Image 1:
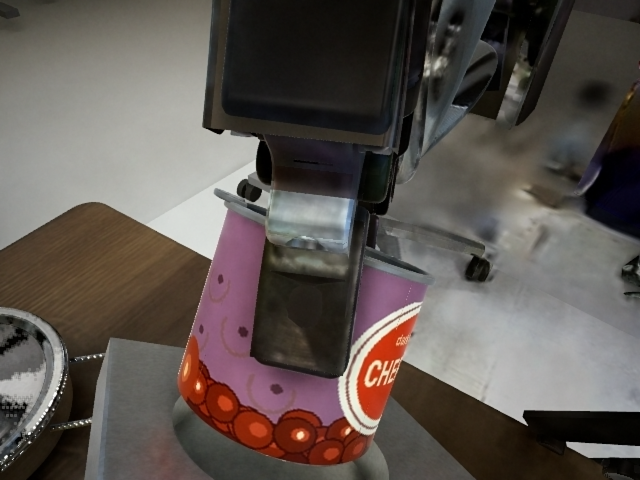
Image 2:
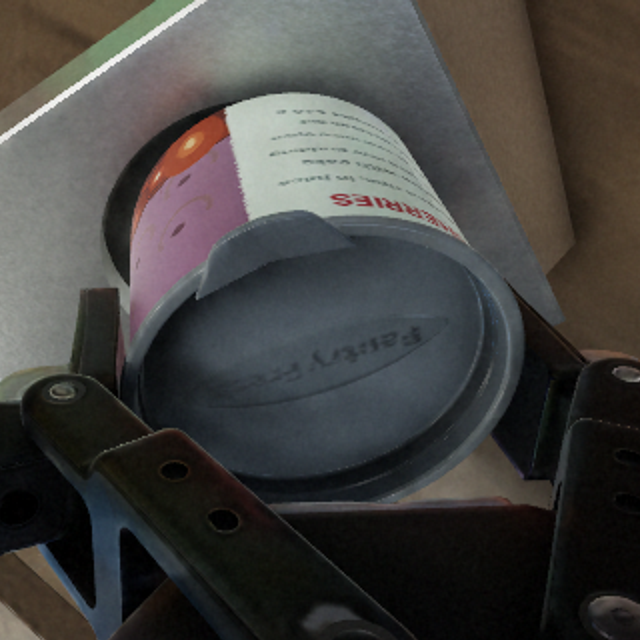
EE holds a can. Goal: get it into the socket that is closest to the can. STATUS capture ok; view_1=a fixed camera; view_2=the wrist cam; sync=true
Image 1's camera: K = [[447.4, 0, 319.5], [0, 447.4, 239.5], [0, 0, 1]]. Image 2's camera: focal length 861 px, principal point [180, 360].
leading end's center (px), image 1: [274, 402]
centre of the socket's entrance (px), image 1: [283, 432]
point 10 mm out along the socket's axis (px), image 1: [293, 401]
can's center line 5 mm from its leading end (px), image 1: [279, 388]
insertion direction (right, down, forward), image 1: [-0.31, 0.95, 0.08]
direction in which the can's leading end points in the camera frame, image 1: [-0.35, 0.93, 0.06]
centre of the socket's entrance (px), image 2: [247, 243]
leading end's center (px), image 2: [275, 229]
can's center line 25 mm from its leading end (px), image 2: [295, 299]
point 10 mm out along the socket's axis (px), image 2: [252, 267]
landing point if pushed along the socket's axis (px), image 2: [272, 218]
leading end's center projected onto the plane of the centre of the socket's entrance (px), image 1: [269, 417]
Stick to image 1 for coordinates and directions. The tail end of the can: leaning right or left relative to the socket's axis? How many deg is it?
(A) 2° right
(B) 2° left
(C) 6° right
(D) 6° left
A
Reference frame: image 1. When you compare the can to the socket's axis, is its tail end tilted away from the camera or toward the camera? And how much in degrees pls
1° away
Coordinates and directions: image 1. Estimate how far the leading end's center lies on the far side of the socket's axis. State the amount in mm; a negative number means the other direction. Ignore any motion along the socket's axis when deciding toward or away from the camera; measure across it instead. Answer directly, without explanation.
+5.7
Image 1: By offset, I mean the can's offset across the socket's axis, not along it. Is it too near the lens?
No
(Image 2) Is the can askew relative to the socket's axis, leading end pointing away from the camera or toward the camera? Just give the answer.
toward
